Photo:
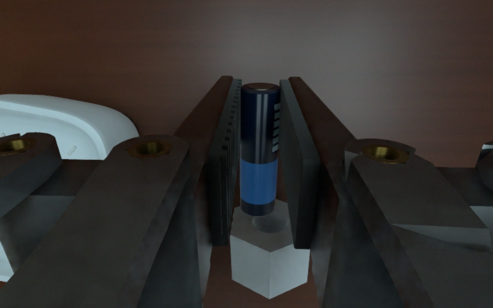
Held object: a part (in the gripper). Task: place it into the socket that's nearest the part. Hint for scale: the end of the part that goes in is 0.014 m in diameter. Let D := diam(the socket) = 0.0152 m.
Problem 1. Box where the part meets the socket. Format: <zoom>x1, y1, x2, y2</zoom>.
<zoom>140, 60, 360, 280</zoom>
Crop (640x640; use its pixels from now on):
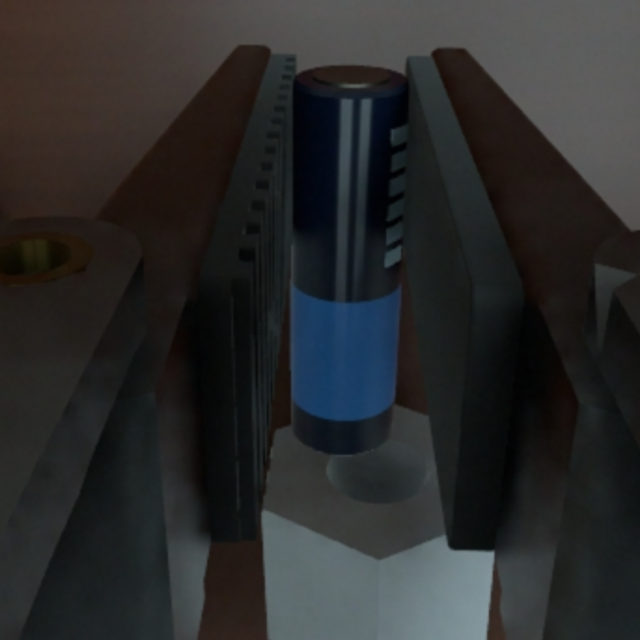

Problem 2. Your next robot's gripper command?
Move the part 5.3 mm to the right and 6.0 mm away from the viewer. Then push it straight in.

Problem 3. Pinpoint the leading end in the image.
[341, 435]

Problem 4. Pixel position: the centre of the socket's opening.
[378, 469]

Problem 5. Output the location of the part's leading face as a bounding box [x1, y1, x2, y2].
[294, 409, 388, 465]

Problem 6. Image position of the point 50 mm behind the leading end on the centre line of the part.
[351, 76]

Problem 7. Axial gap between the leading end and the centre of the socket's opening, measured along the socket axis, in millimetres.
10.4 mm

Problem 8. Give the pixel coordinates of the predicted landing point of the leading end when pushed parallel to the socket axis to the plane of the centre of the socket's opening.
[341, 495]

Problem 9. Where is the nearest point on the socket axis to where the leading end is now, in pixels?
[379, 411]
